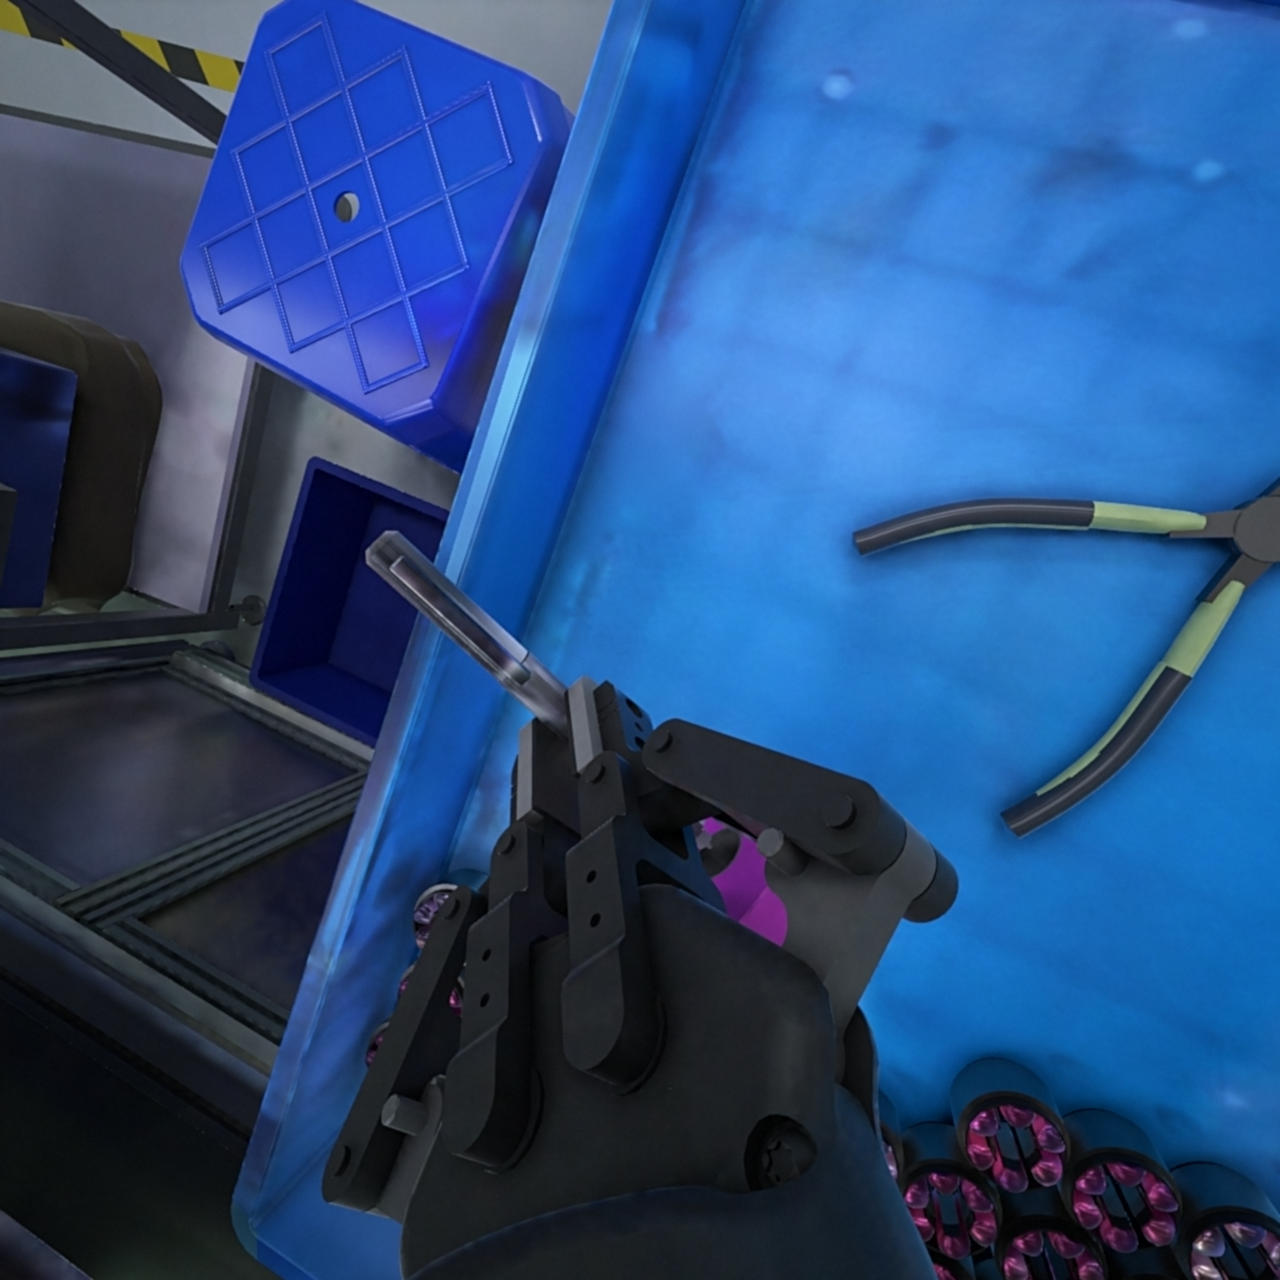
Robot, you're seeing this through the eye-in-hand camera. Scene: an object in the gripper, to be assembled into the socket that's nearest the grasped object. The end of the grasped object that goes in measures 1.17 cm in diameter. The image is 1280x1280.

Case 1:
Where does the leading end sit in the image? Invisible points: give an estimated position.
[712, 847]
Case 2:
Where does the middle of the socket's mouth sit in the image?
[717, 852]
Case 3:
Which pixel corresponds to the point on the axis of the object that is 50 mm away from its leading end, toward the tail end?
[597, 743]
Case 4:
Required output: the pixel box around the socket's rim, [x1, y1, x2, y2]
[695, 829, 739, 877]
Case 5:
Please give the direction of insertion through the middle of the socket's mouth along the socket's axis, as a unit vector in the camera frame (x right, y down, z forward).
[0.67, 0.68, 0.29]
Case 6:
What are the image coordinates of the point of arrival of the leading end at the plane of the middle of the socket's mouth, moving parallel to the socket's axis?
[714, 850]
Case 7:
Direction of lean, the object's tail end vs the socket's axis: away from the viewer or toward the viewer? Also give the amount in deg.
toward, 0.5°
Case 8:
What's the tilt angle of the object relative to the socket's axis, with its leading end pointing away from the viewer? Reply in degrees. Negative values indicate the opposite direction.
0.5
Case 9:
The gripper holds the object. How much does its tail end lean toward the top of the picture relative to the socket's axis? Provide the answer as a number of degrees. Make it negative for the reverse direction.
-0.5
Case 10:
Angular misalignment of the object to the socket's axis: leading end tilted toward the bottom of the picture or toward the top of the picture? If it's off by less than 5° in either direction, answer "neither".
neither
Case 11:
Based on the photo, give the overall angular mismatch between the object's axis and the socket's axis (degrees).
0.7°
